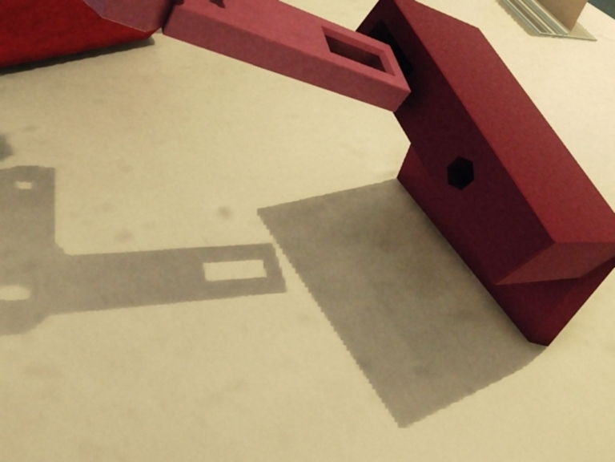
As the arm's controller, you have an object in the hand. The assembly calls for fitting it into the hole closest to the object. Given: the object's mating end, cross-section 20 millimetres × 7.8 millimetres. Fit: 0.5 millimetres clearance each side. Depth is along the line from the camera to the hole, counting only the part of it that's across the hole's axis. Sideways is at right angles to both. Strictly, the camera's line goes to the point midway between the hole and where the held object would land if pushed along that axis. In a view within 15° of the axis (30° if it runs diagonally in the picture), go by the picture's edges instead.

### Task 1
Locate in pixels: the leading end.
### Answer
(392, 78)

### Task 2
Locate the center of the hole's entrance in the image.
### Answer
(387, 54)

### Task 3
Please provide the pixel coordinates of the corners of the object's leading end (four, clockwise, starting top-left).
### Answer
(390, 45), (411, 91), (394, 113), (374, 66)

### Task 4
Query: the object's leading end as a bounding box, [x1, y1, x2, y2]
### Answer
[374, 45, 411, 113]

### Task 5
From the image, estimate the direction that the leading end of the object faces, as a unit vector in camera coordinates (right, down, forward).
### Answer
[0.85, 0.16, 0.51]

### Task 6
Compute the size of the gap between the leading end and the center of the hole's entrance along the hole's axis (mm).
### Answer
3.7 mm

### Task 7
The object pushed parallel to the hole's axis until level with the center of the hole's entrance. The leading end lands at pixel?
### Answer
(401, 81)

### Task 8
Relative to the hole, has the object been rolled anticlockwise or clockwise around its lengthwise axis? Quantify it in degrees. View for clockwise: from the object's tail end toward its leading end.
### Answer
anticlockwise, 1 deg

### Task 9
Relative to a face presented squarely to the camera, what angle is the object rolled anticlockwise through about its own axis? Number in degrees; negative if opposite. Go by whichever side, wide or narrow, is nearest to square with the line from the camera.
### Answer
-29

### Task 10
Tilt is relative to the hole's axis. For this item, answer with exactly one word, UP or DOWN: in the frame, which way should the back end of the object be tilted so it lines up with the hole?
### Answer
DOWN

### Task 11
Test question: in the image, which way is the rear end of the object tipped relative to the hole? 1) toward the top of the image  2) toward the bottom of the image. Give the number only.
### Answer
1

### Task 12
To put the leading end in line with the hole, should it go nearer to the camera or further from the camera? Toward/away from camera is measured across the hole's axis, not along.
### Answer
further

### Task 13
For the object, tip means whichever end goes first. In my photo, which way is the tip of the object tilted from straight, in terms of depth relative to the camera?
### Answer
Toward the camera

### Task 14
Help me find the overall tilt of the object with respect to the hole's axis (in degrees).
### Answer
14 deg
